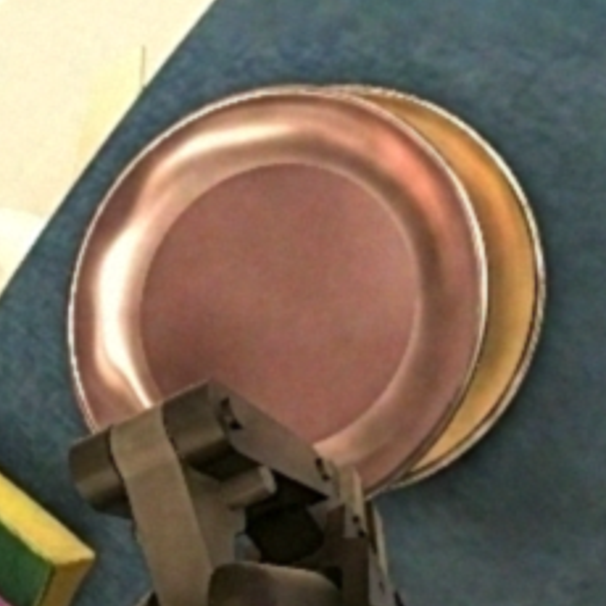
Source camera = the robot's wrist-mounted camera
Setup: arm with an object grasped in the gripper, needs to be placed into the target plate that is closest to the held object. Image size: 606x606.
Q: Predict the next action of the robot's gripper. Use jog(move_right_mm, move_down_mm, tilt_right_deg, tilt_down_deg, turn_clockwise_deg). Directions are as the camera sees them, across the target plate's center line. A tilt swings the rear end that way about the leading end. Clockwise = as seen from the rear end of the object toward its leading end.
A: jog(16.2, -7.8, 3, 3, 0)

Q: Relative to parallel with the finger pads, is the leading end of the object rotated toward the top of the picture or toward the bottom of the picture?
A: down

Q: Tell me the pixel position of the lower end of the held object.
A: [269, 303]

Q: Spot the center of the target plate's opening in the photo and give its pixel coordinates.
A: [325, 280]

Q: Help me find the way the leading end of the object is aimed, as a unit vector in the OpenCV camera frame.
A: [0.35, 0.16, 0.92]

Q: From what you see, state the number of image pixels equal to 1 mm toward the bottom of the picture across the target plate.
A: 3.0

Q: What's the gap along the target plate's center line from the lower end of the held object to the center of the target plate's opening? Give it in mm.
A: Can't tell exactly at this size: about 1 to 25 mm. A closer look would settle it.

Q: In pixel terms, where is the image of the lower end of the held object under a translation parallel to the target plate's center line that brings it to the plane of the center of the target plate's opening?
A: [277, 307]
